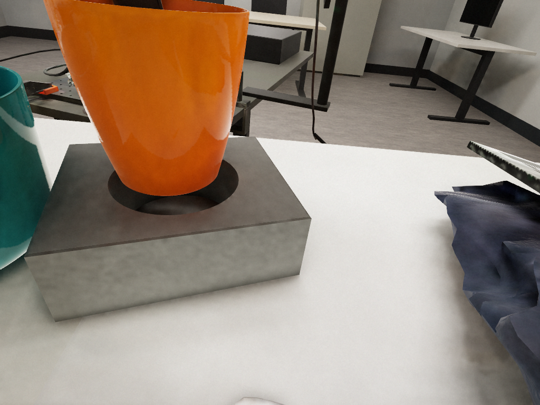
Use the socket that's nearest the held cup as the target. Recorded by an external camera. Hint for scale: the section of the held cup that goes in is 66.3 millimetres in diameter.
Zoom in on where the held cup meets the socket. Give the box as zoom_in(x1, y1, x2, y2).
zoom_in(20, 0, 320, 300)
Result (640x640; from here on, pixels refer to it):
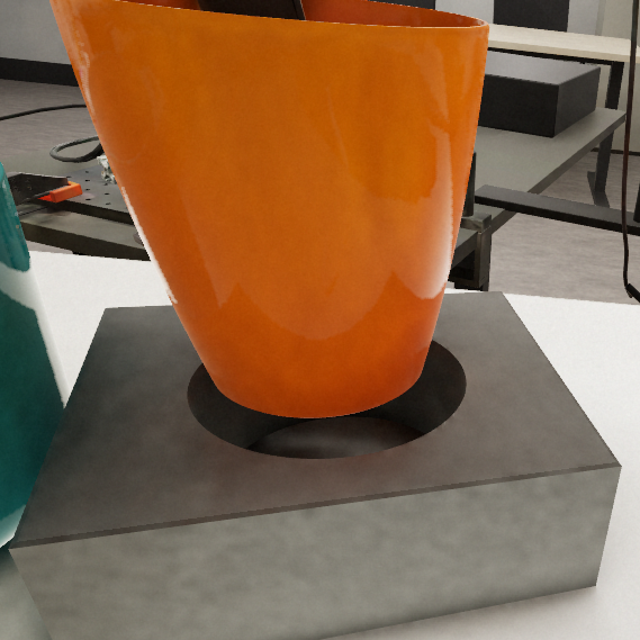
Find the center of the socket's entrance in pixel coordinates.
[333, 378]
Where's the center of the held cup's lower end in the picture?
[321, 365]
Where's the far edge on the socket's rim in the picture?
[327, 320]
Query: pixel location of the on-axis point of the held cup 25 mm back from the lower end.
[312, 272]
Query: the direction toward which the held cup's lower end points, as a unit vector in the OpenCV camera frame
[-0.09, 0.82, 0.56]
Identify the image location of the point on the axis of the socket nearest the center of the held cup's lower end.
[333, 373]
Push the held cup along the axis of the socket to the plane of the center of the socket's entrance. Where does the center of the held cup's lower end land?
[322, 370]
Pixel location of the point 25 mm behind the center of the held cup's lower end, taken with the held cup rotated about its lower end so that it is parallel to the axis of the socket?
[312, 272]
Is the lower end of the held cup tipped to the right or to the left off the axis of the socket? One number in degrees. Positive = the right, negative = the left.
0
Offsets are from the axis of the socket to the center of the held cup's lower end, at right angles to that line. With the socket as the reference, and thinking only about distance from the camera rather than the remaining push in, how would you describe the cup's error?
Further from the camera than the target
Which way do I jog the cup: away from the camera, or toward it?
toward
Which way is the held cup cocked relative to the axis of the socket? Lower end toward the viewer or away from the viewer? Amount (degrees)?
0°
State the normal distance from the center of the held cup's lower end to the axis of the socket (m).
0.0051
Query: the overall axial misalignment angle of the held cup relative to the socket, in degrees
0
